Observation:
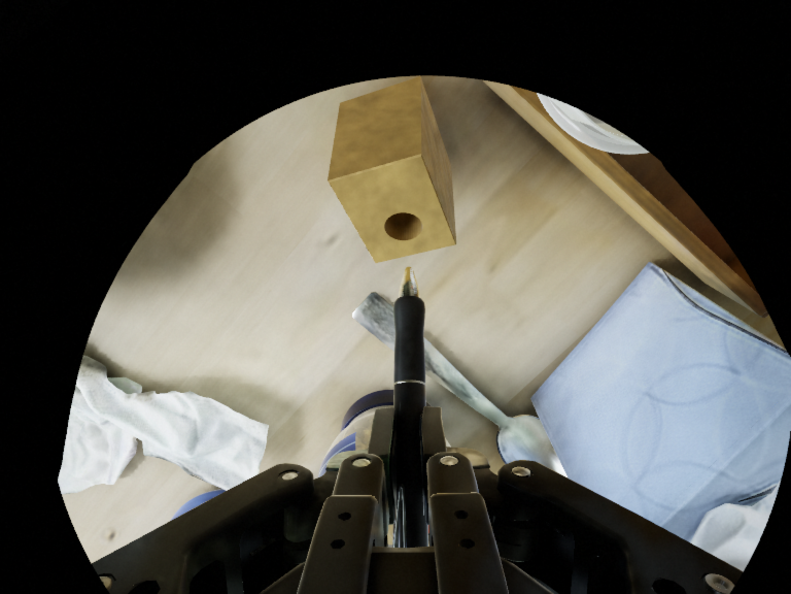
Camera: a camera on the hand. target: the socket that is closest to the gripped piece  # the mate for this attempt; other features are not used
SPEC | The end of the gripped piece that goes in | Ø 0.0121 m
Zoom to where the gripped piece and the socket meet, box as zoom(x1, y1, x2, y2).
zoom(320, 160, 540, 380)
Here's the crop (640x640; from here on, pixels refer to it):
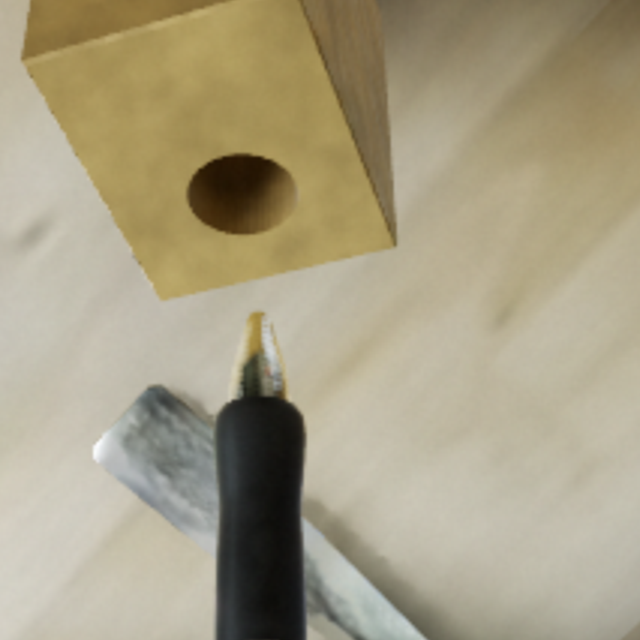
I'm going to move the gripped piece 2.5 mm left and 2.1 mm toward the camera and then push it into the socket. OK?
No. Tilt the gripped piece's back end 15° toward the camera, pivoting on its leading end. Then make that move, and slide it straight in.
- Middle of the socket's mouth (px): (242, 195)
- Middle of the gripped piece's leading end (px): (258, 315)
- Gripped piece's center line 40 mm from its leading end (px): (260, 604)
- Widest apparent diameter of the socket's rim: 111 px
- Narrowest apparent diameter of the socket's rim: 81 px
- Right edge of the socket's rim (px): (298, 196)
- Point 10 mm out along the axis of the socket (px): (241, 246)
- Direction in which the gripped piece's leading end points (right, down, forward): [0.00, -0.92, 0.40]
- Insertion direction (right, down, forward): [0.02, -0.78, 0.62]
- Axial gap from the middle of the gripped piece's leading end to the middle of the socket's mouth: 20.7 mm
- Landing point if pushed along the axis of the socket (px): (259, 206)
